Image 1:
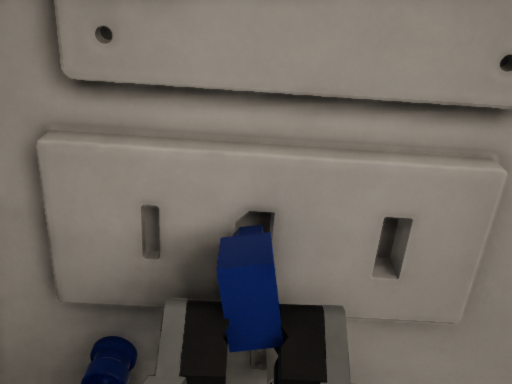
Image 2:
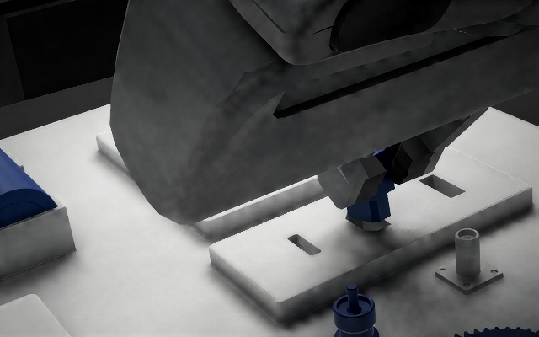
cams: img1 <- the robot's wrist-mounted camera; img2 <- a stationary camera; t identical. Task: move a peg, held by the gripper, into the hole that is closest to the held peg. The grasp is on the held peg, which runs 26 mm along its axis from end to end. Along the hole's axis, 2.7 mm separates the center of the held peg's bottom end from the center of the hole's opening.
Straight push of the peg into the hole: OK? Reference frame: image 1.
No. Swing the peg's tail end 8° away from the camera, pivoting on its leading end. Move the peg 2 mm toward the camera. Then push it straight in.
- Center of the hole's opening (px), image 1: (252, 242)
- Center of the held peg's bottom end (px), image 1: (250, 254)
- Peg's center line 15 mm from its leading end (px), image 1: (250, 282)
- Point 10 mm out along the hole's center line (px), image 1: (252, 263)
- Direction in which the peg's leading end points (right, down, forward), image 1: [-0.01, -0.33, 0.94]
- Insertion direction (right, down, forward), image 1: [0.00, -0.46, 0.89]
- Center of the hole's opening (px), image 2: (365, 219)
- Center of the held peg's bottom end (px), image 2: (367, 215)
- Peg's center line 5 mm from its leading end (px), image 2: (365, 203)
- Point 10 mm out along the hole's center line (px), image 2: (363, 196)
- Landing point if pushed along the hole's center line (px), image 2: (368, 221)
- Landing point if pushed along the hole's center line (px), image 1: (250, 249)
